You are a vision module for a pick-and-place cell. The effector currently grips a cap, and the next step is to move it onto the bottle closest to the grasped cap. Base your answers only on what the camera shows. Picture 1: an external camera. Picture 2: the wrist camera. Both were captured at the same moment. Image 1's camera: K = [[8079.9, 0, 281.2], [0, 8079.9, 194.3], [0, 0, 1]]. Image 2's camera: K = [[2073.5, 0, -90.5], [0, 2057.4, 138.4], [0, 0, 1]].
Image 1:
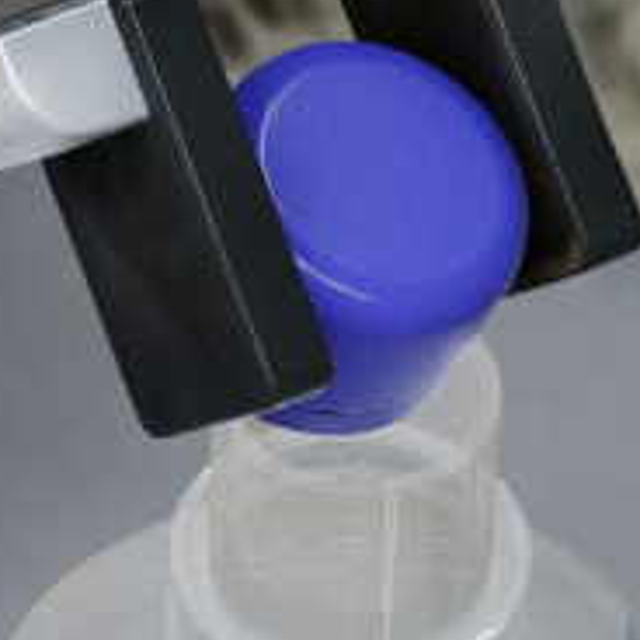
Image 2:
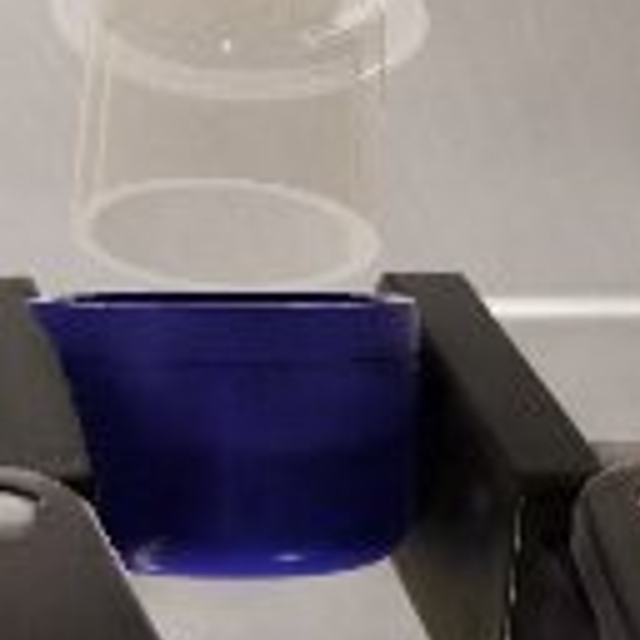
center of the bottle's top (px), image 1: [356, 389]
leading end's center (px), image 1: [300, 285]
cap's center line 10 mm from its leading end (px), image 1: [341, 228]
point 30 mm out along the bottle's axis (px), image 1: [366, 145]
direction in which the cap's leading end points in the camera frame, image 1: [-0.35, 0.50, 0.80]
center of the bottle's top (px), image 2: [221, 238]
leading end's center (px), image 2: [219, 297]
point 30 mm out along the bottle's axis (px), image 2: [198, 600]
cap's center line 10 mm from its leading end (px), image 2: [220, 426]
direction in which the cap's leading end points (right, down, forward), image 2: [-0.01, -1.00, 0.04]
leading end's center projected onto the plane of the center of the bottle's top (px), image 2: [225, 205]
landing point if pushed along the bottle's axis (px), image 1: [298, 347]
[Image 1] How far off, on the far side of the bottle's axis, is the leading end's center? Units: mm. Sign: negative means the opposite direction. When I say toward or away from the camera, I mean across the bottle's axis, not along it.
4.7
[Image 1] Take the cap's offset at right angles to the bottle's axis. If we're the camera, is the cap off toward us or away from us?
away from us
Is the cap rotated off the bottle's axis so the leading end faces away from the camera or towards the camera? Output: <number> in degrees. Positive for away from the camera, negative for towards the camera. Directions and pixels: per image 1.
12.0
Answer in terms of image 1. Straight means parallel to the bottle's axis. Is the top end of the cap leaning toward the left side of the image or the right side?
Right side
